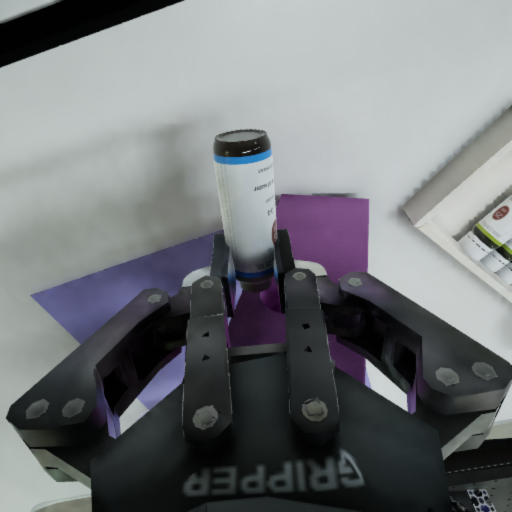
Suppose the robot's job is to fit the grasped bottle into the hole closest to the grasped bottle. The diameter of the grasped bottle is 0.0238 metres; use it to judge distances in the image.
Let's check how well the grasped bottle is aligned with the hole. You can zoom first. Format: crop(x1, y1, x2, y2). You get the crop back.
crop(90, 90, 360, 360)
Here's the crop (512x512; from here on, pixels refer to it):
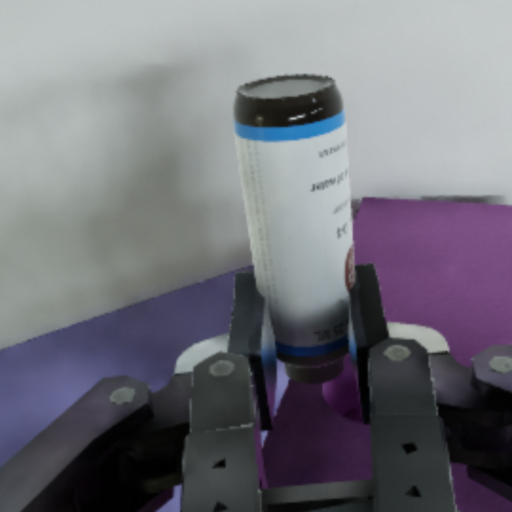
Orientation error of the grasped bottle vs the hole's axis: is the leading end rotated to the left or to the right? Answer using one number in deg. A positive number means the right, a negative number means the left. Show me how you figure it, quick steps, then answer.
Leading end at (314, 365)
50 mm back along its center line: (295, 183)
If it were straight, that would be at (298, 193)
The difference has a component of 3.0 px to the left
At about 4.54 px/mm, that's 3.0 / 4.54 = 0.7 mm
Its rear end leans asin(0.7 / 50) = 1° that way, so its leading end points to the right
Final answer: 1
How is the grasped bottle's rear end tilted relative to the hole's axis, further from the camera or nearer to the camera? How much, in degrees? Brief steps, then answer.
If it were straight, the grasped bottle would be seen about 48° from end-on
It's seen about 55° from end-on
Its rear end leans 55 - 48 = 7° further from the camera, so its leading end points nearer to the camera
Final answer: Further, 7°
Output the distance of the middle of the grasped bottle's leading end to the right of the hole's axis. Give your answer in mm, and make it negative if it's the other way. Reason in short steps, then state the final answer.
Leading end at (314, 365), hole at (375, 385)
Gap along the axis ≈ 9.0 mm
Pushed straight in, it lands at (317, 390)
Its miss has a component of 58.3 px to the left
Scale that way ≈ 3.72 px/mm
Offset = 58.3 / 3.72 = 15.7 mm
Final answer: -15.7
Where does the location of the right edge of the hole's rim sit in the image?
(428, 382)
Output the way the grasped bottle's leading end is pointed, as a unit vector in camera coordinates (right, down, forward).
[0.08, 0.85, 0.52]
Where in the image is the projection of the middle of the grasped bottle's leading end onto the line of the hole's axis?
(374, 359)
